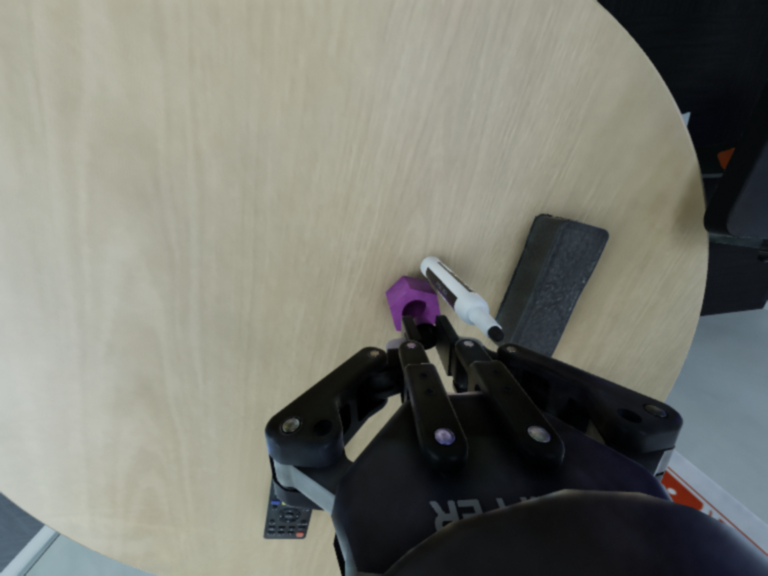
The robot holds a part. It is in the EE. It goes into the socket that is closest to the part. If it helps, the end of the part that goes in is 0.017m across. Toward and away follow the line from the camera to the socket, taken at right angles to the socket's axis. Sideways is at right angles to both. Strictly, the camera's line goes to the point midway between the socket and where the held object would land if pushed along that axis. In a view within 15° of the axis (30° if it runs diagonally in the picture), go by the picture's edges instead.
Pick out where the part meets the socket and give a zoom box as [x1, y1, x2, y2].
[370, 280, 470, 380]
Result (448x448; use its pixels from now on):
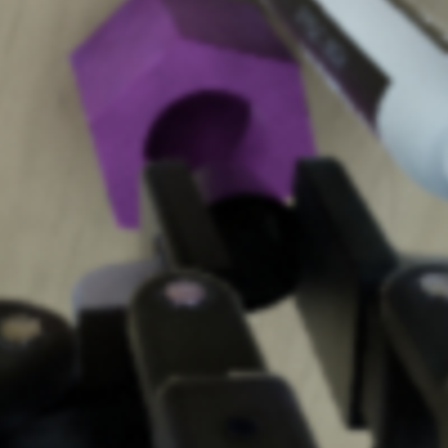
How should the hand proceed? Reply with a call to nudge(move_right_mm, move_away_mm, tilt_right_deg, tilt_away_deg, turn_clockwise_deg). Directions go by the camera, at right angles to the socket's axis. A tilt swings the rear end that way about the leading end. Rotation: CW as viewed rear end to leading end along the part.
nudge(1.6, -0.3, 0, 13, 0)
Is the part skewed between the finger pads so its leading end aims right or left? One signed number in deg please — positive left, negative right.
-1
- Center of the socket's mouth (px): [206, 147]
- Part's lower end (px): [223, 205]
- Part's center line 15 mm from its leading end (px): [238, 236]
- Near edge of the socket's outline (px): [182, 95]
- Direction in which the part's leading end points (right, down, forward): [-0.01, -0.17, 0.99]
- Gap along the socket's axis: 18.7 mm
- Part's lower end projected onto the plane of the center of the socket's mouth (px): [199, 153]
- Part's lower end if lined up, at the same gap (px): [232, 199]
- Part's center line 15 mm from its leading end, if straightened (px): [246, 254]
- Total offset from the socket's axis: 1.7 mm
